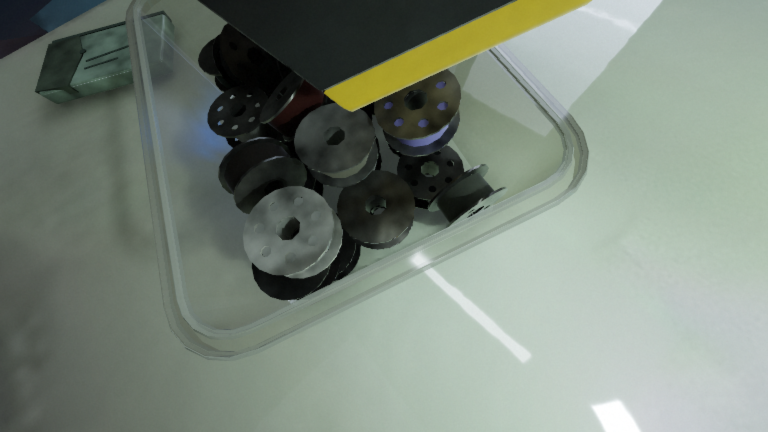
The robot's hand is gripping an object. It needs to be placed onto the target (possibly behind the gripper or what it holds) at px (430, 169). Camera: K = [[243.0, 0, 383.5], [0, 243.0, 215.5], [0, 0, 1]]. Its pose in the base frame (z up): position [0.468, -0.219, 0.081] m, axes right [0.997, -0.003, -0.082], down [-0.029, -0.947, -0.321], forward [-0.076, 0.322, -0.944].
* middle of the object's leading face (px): (419, 121)
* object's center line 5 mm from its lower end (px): (417, 109)
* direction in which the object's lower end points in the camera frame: [0.26, 0.24, 0.94]

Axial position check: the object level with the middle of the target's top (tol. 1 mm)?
no
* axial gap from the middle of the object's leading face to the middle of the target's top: 13.6 mm
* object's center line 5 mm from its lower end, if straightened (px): (421, 108)
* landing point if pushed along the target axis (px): (417, 150)

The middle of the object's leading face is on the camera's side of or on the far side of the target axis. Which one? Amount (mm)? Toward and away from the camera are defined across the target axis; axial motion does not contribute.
6.4 mm to the far side

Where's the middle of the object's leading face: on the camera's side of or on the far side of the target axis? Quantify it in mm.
6.4 mm to the far side

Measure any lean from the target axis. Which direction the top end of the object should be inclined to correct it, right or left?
It should be inclined to the right.

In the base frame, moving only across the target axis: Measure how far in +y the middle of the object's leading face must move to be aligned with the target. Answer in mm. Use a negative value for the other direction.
-7.1

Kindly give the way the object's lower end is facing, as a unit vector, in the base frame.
[0.18, 0.07, -0.98]

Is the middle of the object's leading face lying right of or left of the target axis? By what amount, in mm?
4.8 mm left

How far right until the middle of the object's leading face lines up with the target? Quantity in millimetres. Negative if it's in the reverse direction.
4.8

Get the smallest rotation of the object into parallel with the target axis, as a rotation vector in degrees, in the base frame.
[-4, 10, 0]

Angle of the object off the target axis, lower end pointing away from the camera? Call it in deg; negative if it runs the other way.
6

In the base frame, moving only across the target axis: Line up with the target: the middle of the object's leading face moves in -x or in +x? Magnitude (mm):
3.6 mm +x
